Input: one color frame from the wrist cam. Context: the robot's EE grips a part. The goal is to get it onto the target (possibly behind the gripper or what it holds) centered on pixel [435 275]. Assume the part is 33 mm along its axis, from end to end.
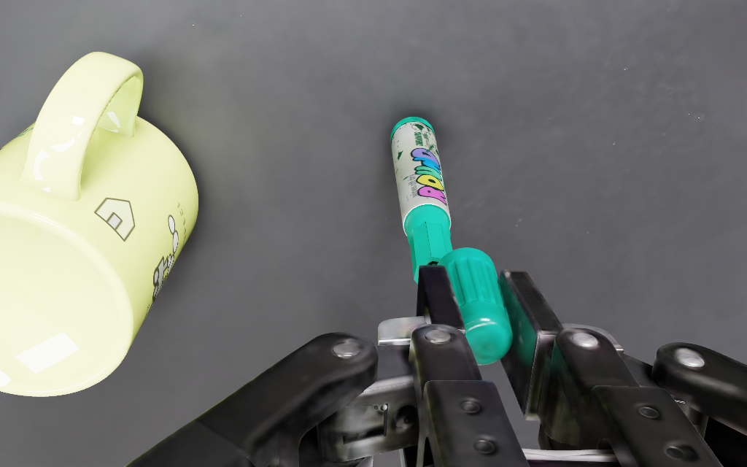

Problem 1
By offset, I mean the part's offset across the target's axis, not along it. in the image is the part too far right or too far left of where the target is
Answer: too far right
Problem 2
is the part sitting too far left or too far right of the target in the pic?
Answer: too far right
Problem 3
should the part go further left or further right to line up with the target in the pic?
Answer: further left
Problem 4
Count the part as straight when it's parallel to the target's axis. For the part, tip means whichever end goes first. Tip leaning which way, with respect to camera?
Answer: Away from the camera.
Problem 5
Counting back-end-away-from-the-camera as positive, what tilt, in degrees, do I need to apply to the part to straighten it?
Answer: 3 degrees
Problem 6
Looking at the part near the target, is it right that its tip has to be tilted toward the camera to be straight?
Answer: Yes
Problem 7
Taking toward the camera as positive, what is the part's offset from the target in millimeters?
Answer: 3.5 mm
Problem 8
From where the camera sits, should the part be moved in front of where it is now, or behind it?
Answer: behind
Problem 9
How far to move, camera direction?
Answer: 3.5 mm away from the camera.
